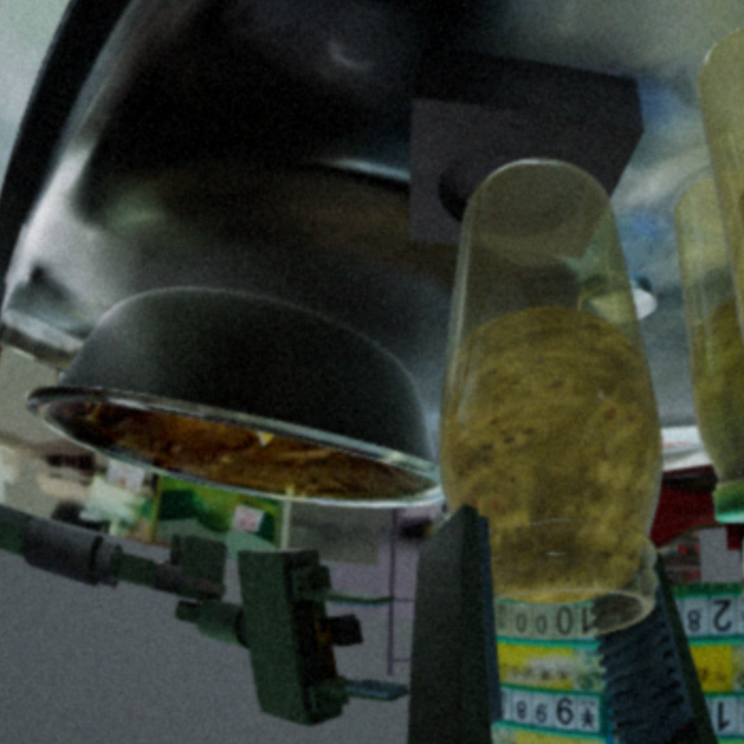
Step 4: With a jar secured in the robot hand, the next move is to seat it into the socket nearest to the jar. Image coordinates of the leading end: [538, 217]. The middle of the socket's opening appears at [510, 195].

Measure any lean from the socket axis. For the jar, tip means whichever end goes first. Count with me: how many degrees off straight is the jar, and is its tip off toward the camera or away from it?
20 degrees, away from the camera.
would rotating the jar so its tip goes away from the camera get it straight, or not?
no
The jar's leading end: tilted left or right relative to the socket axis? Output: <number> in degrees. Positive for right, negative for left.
-1
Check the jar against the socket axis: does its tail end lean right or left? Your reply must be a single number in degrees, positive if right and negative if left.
1
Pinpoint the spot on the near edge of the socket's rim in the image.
[510, 145]
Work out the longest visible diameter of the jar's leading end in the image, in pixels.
139 px
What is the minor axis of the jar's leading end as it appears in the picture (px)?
114 px
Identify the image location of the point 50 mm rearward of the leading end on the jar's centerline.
[542, 297]
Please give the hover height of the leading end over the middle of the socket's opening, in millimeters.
13 mm
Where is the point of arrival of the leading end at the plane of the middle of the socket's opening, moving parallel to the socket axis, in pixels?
[539, 194]
